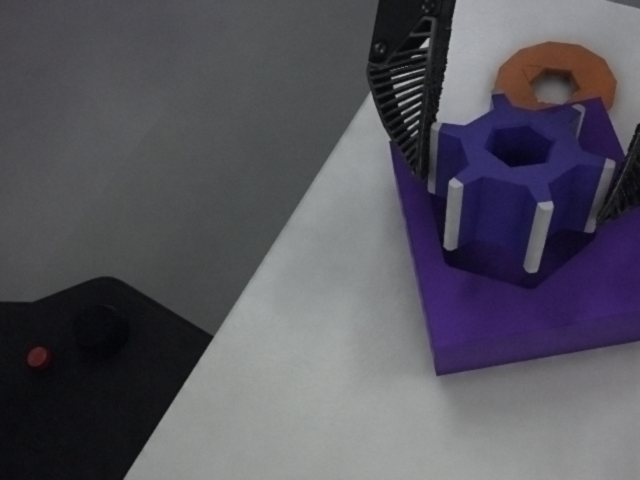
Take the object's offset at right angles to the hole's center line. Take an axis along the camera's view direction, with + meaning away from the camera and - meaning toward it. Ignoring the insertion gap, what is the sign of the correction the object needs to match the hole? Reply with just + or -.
+
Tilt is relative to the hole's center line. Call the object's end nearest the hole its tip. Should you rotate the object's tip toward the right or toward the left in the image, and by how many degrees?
Toward the right, 2°
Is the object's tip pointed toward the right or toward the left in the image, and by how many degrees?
Toward the left, 2°
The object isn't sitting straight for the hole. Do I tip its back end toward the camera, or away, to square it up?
Toward
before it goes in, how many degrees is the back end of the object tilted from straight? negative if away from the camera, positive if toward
-14°
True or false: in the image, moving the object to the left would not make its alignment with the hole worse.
False
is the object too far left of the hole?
yes
